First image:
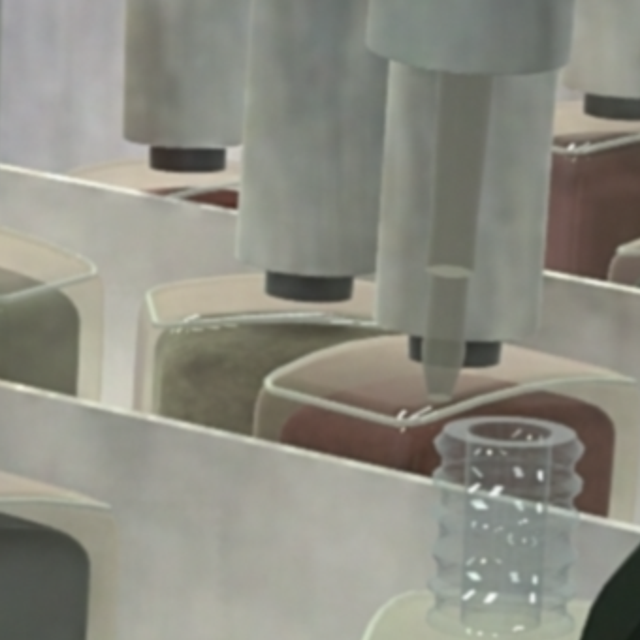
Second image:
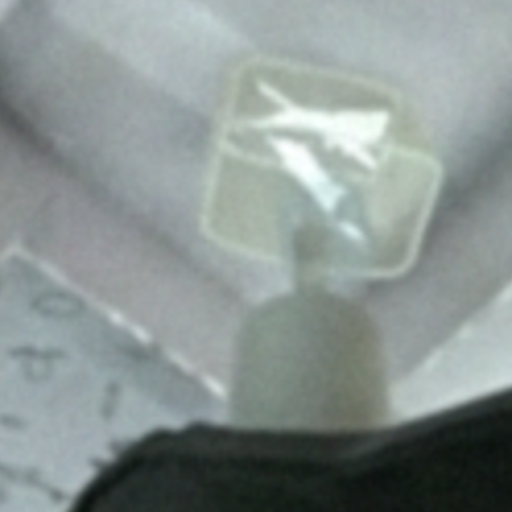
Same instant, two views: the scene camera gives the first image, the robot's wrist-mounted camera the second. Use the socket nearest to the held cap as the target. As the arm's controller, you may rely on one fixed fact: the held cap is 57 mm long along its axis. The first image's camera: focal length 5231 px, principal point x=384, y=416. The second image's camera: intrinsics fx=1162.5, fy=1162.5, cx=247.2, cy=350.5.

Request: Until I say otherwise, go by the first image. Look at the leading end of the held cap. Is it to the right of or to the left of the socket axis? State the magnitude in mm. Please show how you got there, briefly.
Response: Leading end at x=439, y=397, socket at x=509, y=431
Gap along the axis ≈ 3.0 mm
Pushed straight in, it lands at x=437, y=436
Its miss has a component of 72.0 px to the left
Scale that way ≈ 13.06 px/mm
Offset = 72.0 / 13.06 = 5.5 mm
Answer: Left, 5.5 mm
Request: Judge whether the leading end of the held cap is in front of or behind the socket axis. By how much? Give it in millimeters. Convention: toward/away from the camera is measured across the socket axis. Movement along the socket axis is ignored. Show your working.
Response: The first image: leading end at x=439, y=397, socket at x=509, y=431
The second image: leading end at x=311, y=227, socket at x=327, y=258
Let g be the gap along the axis, d the offset away from the first image's camera, and s the offset to the right in the first image
s ≈ -5.5 mm
In the first image it looks 2.3 mm out along the axis: 0.97 g + 0.23 d = 2.3
In the second image it looks -1.4 mm across the axis (right is positive): 0.98 d - 0.21 s = -1.4
Solving: g = 3.0 mm, d = -2.6 mm
Answer: In front, 2.6 mm
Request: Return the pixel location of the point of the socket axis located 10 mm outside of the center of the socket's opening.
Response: x=516, y=304
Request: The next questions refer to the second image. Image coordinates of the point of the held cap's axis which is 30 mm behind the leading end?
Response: x=308, y=373
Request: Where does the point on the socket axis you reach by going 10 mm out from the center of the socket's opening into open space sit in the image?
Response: x=332, y=298
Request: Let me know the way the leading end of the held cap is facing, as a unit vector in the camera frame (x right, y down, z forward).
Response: [0.06, -0.56, 0.83]
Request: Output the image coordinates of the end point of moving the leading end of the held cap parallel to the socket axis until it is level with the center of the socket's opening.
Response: x=310, y=216
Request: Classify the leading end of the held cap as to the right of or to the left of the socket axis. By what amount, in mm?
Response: Left, 1.5 mm
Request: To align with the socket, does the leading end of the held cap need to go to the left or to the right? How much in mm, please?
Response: Right, 1.5 mm
